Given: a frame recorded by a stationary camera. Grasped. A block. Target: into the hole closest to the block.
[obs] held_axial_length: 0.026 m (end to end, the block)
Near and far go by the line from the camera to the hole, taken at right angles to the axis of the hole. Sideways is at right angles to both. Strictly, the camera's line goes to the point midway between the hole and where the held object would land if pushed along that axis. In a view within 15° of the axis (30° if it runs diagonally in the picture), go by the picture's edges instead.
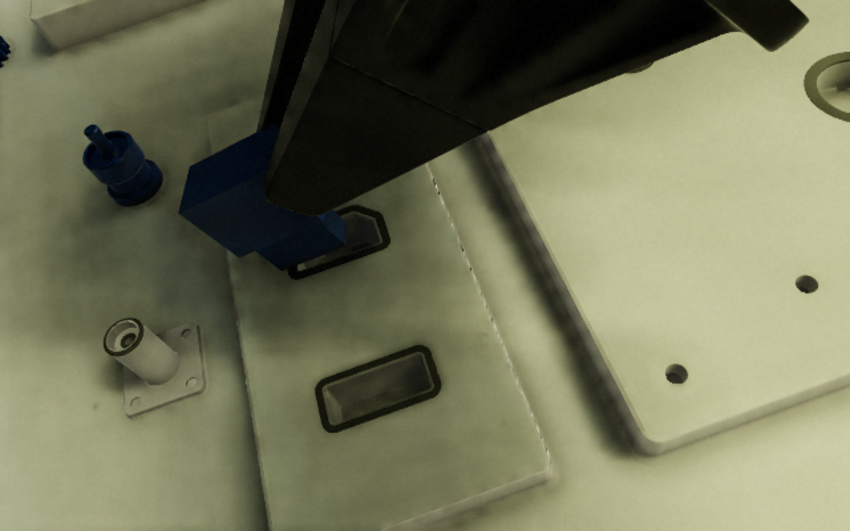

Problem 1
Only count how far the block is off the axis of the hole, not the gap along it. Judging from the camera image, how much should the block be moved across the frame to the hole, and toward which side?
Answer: 4.3 mm toward the right
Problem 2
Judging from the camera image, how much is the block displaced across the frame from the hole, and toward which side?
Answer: 4.3 mm toward the left
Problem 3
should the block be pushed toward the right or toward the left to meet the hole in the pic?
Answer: toward the right
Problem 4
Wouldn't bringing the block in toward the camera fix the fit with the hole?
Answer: No
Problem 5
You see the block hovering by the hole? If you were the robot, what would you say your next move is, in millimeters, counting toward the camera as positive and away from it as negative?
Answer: -2.7 mm
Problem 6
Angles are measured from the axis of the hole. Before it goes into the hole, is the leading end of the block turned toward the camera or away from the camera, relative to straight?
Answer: toward
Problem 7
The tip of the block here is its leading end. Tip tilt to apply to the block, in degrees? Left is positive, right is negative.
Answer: +16°
